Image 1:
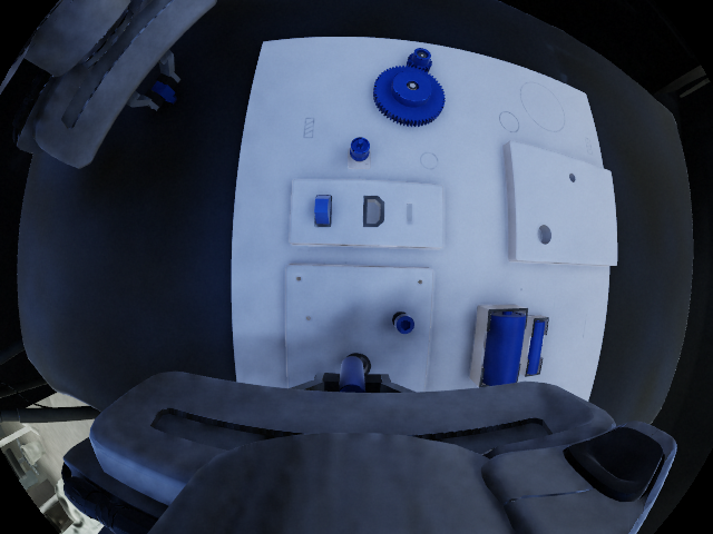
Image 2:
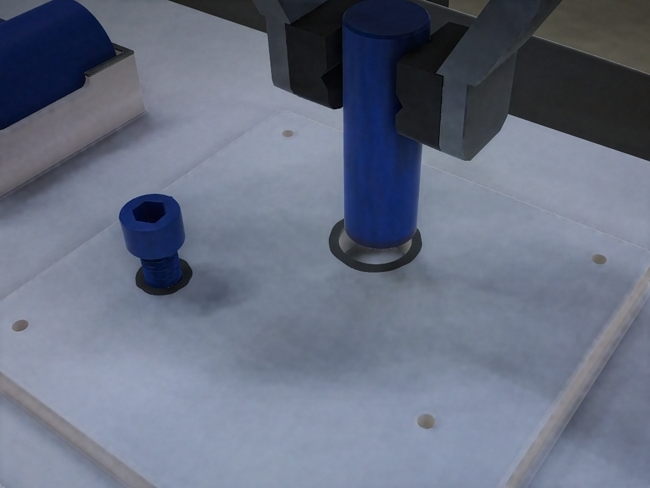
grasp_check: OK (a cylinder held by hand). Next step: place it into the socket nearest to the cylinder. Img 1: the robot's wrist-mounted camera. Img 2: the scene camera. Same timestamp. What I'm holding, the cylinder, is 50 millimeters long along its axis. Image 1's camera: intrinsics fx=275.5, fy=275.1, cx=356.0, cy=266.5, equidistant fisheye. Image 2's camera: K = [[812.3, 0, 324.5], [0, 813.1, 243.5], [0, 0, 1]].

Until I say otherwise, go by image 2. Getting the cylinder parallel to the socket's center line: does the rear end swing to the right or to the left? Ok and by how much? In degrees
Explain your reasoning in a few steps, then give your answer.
Leading end at (380, 226)
50 mm back along its center line: (386, 16)
If it were straight, that would be at (385, 14)
The difference has a component of 0.5 px to the right
At about 5.5 px/mm, that's 0.5 / 5.5 = 0.1 mm
Its rear end leans asin(0.1 / 50) = 0° that way
=> 0 degrees

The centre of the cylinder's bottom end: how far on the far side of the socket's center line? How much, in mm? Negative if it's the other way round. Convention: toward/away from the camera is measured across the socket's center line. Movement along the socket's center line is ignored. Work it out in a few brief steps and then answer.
Image 2: leading end at (380, 226), socket at (375, 239)
Image 1: leading end at (352, 365), socket at (356, 366)
Let g be the gap along the axis, d the offset away from image 2's camera, and s the offset to the right in image 2
s ≈ 1.1 mm
In image 2 it looks 2.9 mm out along the axis: 0.76 g + 0.65 d = 2.9
In image 1 it looks -0.6 mm out along the axis: 0.38 g + 0.81 d + 0.45 s = -0.6
Solving: g = 8.3 mm, d = -5.2 mm
=> -5.2

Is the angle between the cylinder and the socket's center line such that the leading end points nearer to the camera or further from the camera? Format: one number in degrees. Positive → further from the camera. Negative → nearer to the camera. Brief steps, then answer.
If it were straight, the cylinder would be seen about 51° from end-on
It's seen about 50° from end-on
Its rear end leans 51 - 50 = 1° nearer to the camera, so its leading end points further from the camera
=> +1
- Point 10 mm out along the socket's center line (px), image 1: (357, 371)
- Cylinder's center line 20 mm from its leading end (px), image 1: (352, 376)
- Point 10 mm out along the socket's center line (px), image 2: (375, 205)
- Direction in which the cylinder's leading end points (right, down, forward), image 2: [0.02, 0.75, 0.66]
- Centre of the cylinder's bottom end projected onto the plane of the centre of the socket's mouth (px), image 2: (379, 254)
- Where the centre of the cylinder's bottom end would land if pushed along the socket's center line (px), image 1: (352, 361)
